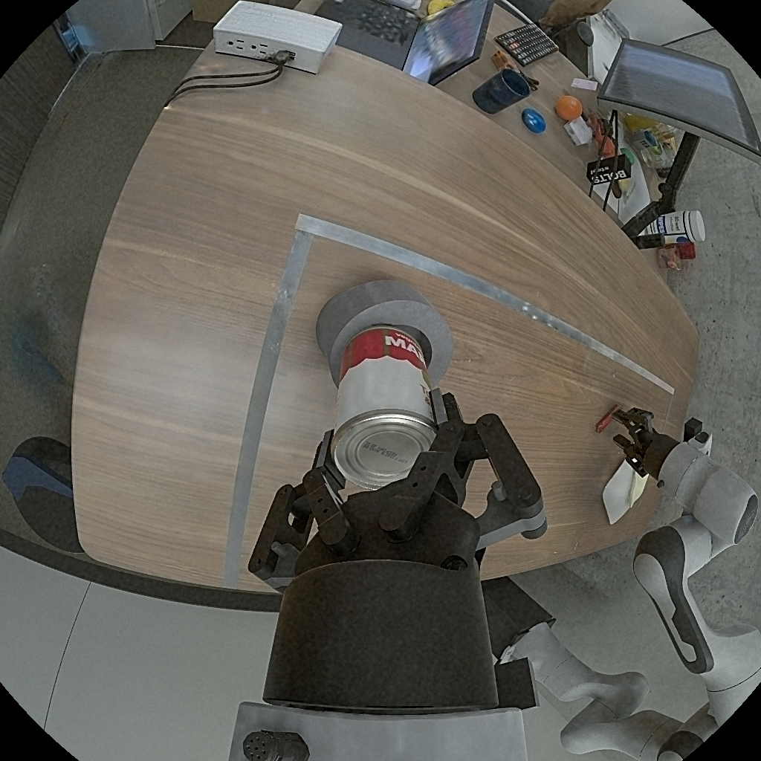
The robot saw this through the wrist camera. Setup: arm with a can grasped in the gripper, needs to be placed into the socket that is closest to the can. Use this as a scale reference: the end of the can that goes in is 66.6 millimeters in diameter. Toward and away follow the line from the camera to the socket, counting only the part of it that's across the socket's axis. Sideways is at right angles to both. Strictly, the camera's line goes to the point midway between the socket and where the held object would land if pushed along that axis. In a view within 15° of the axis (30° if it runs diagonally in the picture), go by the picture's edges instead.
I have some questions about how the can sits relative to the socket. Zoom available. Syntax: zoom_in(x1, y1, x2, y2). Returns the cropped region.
zoom_in(240, 210, 500, 470)
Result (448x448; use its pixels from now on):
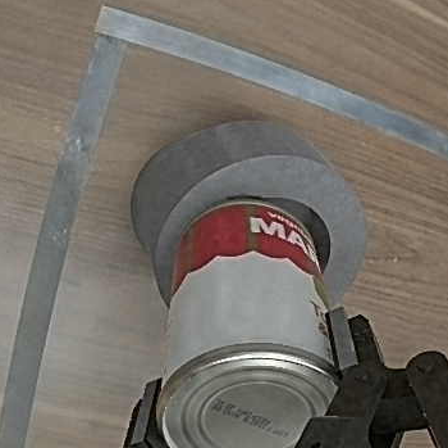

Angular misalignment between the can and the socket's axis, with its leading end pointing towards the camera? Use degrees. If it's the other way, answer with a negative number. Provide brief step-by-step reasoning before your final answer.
Leading end at x=245, y=261
50 mm back along its center line: x=249, y=329
If it were straight, that would be at x=275, y=329
The difference has a component of 8.9 px closer to the camera
At about 1.82 px/mm, that's 8.9 / 1.82 = 4.9 mm
Its back end leans asin(4.9 / 50) = 6° that way, so its leading end points farther from the camera
Answer: -6

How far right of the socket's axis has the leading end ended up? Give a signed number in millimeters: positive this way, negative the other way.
-9.5

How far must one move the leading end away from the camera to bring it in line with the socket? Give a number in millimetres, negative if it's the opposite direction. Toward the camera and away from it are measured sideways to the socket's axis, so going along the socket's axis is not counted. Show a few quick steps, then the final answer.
Leading end at x=245, y=261, socket at x=265, y=258
Gap along the axis ≈ 7.8 mm
Pushed straight in, it lands at x=241, y=253
Its miss has a component of 15.7 px closer to the camera
Scale that way ≈ 1.67 px/mm
Offset = 15.7 / 1.67 = 9.4 mm
Answer: 9.4

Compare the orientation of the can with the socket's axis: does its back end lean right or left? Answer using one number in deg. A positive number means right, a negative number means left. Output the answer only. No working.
-11

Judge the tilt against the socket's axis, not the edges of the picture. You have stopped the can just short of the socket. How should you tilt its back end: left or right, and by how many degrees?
Right, 11°

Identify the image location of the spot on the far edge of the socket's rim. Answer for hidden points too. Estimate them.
x=287, y=305

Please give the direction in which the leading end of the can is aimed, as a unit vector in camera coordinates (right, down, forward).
[-0.03, -0.58, 0.81]

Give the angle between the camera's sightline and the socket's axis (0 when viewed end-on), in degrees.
37°

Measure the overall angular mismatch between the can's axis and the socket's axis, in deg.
12°
